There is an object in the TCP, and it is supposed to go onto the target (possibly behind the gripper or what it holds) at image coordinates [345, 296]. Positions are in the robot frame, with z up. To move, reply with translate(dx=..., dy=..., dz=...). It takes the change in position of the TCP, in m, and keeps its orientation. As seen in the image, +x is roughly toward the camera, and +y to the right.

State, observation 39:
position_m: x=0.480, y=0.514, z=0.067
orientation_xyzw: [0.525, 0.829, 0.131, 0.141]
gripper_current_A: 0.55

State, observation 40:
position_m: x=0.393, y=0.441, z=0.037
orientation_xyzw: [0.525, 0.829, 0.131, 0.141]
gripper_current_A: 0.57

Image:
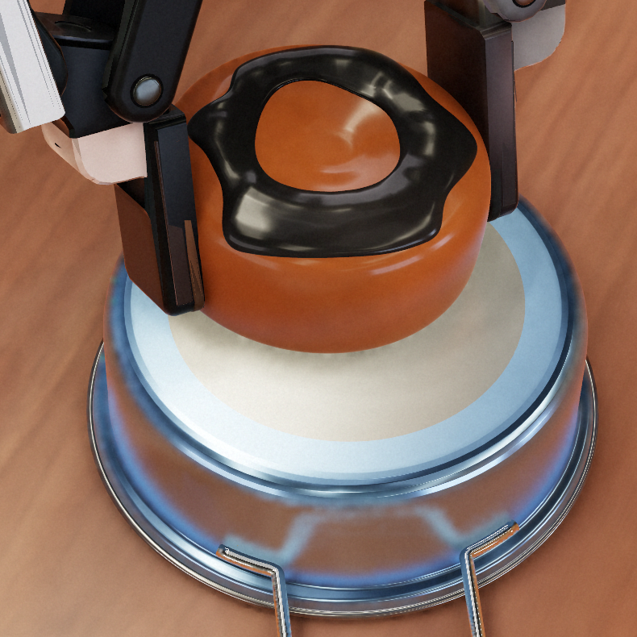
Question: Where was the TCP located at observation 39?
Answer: x=0.480, y=0.514, z=0.067
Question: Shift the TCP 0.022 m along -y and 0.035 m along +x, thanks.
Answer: translate(dx=0.035, dy=-0.022, dz=0.000)
